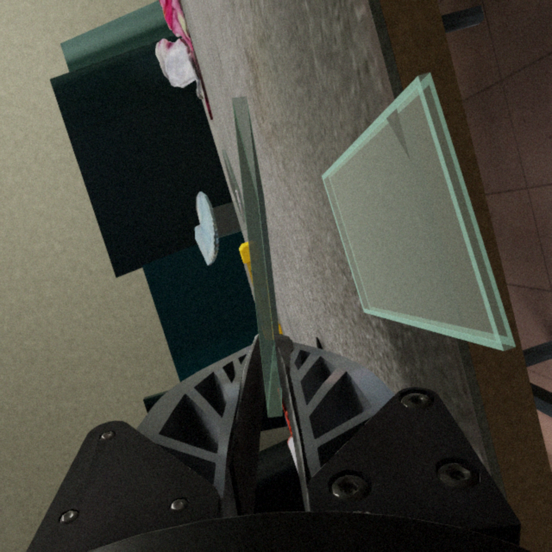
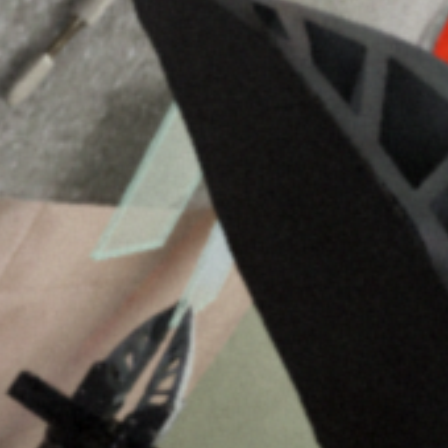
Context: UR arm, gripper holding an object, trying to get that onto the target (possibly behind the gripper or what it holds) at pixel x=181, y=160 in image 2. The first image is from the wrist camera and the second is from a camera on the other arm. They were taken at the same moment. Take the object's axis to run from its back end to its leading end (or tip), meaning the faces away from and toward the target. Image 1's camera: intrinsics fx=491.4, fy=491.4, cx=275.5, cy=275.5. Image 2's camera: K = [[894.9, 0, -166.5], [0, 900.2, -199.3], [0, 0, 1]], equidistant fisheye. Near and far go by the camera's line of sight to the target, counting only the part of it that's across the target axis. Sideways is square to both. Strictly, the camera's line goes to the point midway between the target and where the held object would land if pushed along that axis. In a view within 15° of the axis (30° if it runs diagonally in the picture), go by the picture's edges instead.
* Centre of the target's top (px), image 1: (381,234)
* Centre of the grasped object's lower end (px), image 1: (269,266)
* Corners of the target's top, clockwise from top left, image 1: (420,70), (503,352), (363,312), (321,175)
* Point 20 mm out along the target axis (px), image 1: (340,246)
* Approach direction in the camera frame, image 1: [0.95, -0.30, 0.09]
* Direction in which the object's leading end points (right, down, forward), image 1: [0.99, -0.11, 0.00]
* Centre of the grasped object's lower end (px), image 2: (237,208)
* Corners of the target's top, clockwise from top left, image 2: (201,54), (258,62), (160,249), (93,260)
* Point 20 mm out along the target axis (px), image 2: (202,175)
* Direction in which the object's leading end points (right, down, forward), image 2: [-0.68, -0.21, 0.70]
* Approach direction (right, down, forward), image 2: [-0.51, -0.25, 0.82]
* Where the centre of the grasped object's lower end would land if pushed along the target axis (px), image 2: (177,169)
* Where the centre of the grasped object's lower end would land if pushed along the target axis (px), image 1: (385,230)
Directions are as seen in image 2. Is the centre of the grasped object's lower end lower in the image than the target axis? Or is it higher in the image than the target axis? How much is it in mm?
Lower, 6.0 mm
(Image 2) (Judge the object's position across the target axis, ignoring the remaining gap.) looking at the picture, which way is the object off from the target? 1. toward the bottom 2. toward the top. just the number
1
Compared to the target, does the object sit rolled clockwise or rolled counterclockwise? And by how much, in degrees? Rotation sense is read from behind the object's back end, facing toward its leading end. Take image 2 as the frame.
Counterclockwise, 2°
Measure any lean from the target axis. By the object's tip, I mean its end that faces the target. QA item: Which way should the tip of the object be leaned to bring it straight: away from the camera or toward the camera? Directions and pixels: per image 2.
The tip should be leaned 9° away from the camera.
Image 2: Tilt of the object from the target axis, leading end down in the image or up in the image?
Down
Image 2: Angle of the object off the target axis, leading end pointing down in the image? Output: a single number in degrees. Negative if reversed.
9
